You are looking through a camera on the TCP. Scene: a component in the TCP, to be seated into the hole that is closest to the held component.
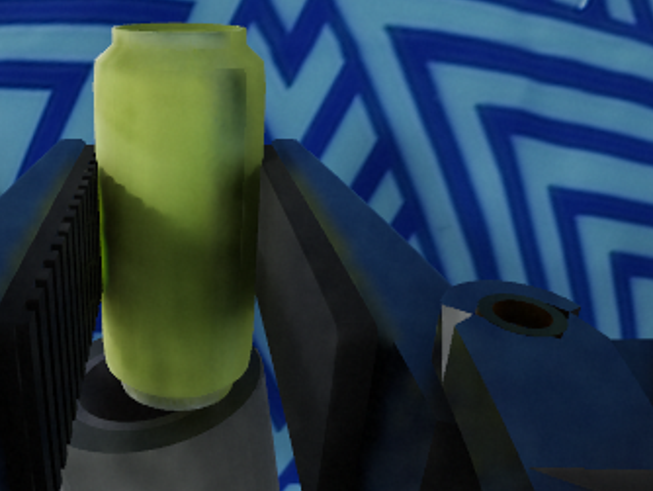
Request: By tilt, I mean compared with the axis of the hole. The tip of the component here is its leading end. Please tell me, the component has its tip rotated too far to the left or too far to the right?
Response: Too far to the left.
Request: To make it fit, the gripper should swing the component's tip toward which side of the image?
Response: Right
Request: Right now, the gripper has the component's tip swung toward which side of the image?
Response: Left
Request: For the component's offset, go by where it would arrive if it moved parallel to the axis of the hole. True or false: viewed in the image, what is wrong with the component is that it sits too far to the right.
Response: True
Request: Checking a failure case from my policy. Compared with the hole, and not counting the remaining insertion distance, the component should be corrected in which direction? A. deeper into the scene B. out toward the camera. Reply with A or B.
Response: A
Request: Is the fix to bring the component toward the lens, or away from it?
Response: Away from the lens, 6.5 mm.
